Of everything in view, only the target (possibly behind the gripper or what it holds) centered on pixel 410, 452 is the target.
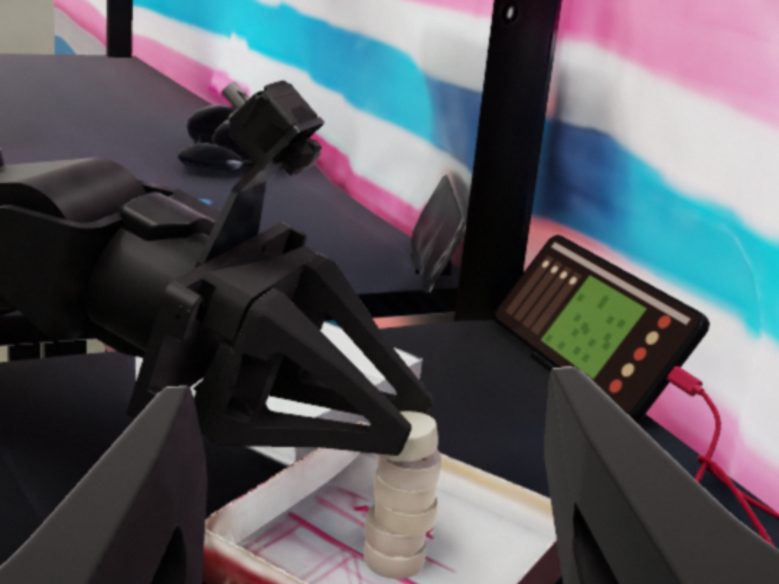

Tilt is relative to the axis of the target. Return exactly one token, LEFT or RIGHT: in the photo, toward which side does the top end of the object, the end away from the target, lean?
LEFT
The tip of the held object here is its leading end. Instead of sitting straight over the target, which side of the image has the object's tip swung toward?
Right
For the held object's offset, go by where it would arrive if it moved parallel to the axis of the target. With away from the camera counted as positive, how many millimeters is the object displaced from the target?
-6.9 mm
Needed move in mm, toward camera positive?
-6.9 mm
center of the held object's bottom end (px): (405, 447)
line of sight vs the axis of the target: 60°
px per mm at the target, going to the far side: 1.2
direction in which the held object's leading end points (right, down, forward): [0.08, 0.97, 0.22]
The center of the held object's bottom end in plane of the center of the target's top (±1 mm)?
no
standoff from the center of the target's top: 6.0 mm
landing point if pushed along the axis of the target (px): (404, 460)
